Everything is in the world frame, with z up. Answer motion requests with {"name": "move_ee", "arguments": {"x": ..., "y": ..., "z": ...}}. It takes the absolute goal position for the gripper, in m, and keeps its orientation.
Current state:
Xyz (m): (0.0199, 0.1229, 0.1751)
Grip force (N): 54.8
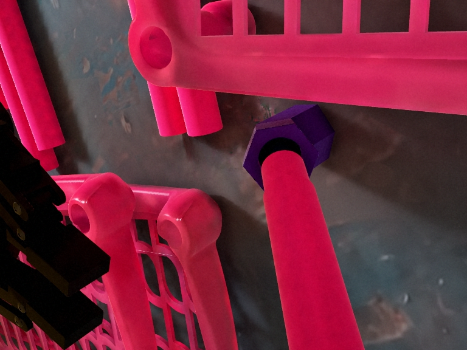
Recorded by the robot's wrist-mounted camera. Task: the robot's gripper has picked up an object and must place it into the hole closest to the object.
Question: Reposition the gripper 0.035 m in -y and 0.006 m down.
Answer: {"name": "move_ee", "arguments": {"x": 0.0199, "y": 0.0879, "z": 0.1691}}
